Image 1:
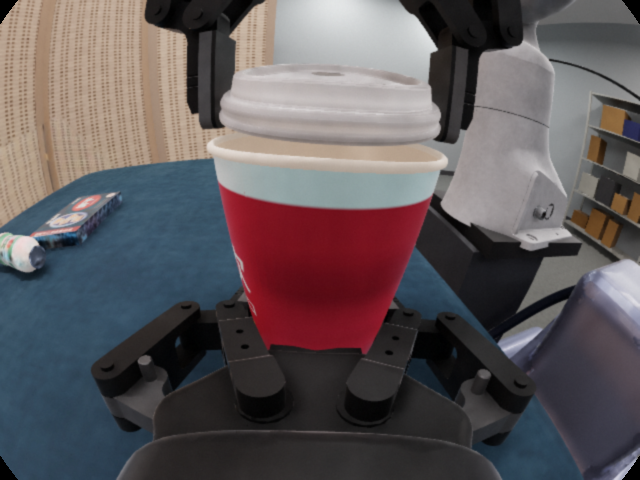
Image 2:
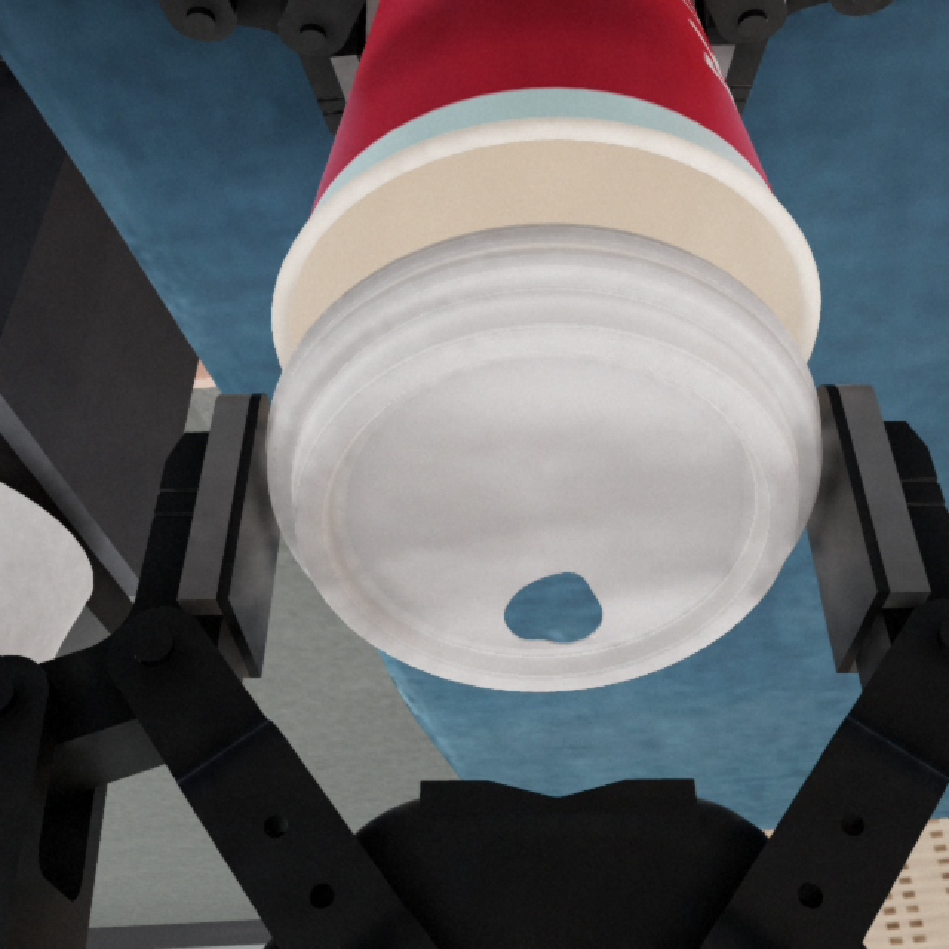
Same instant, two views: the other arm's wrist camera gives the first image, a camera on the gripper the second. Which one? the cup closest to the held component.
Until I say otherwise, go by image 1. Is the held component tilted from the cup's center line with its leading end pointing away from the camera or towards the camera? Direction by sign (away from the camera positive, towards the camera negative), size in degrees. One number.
13

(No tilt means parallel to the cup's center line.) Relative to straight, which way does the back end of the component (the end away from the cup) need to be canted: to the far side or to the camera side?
Far side

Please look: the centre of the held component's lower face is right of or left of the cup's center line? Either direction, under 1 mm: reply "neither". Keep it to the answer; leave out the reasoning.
neither

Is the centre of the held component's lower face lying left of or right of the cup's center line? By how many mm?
right, 0.3 mm

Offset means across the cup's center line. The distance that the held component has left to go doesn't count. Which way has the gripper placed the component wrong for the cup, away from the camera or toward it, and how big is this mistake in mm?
Away from the camera, 14.4 mm.

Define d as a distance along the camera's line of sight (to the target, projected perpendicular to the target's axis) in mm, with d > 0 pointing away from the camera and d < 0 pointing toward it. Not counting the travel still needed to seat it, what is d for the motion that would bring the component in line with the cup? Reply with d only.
-14.4
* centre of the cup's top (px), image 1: (328, 137)
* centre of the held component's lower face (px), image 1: (330, 107)
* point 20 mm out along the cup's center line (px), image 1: (331, 79)
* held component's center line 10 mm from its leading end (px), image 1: (332, 82)
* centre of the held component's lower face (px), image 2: (540, 470)
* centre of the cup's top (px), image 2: (543, 354)
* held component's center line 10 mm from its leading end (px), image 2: (543, 515)
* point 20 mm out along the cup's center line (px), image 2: (548, 464)
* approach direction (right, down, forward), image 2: [0.01, -0.81, 0.58]
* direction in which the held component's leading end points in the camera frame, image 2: [0.01, -0.65, 0.76]
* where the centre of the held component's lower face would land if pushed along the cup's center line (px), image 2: (539, 415)
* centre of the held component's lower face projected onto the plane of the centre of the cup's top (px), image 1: (329, 133)
